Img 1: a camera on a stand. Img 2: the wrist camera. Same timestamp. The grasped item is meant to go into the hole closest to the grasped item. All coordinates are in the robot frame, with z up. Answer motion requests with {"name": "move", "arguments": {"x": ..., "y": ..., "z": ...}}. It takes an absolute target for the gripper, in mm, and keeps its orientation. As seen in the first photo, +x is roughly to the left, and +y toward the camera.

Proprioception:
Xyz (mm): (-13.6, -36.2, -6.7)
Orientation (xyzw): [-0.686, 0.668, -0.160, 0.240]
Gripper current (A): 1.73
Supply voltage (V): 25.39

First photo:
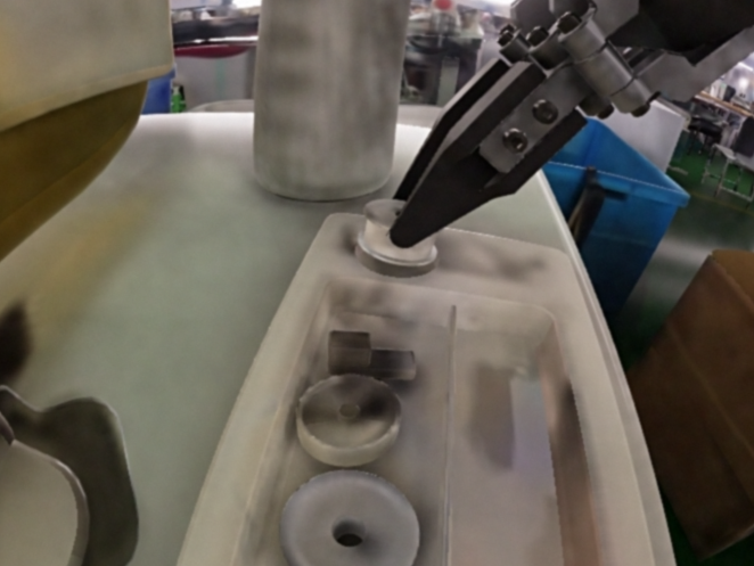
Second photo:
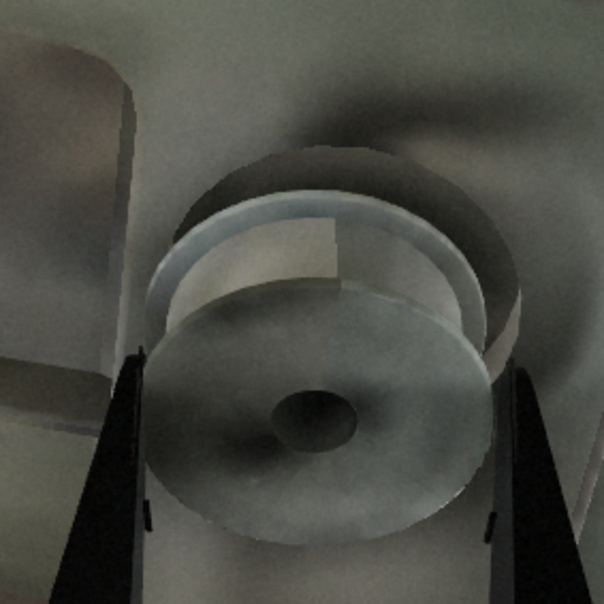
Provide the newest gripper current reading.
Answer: 1.73 A
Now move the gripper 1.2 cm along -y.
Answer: {"name": "move", "arguments": {"x": -13.6, "y": -48.2, "z": -6.7}}
